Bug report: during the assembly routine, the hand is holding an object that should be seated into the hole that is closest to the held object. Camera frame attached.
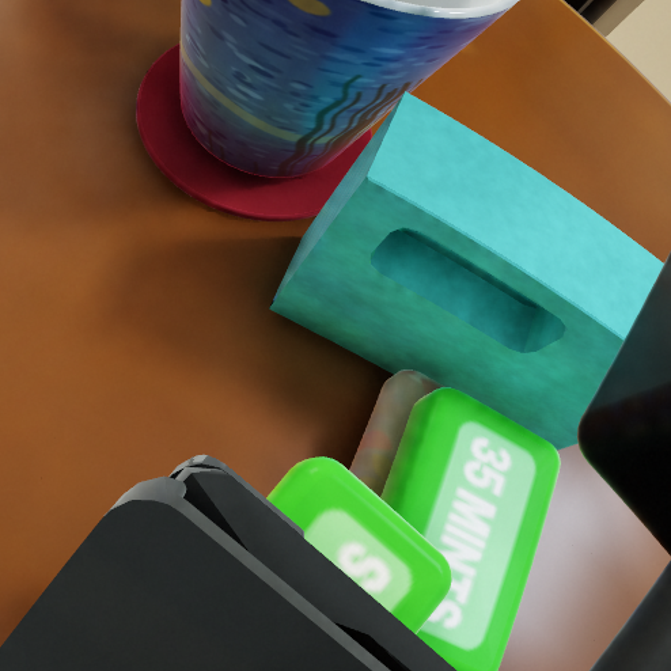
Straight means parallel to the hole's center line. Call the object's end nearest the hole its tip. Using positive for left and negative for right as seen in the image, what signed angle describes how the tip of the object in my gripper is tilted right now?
-18°
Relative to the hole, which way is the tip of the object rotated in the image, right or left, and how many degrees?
Right, 18 degrees
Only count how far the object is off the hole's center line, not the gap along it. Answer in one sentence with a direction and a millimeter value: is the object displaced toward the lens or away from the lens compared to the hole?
It is displaced 11 mm away from the lens.
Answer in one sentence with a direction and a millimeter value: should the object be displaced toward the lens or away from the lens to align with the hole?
It should be displaced 11 mm toward the lens.
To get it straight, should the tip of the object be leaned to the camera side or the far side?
Lean it 7° to the far side.
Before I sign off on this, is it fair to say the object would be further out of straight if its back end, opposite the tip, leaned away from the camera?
Yes
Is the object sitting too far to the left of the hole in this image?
Yes
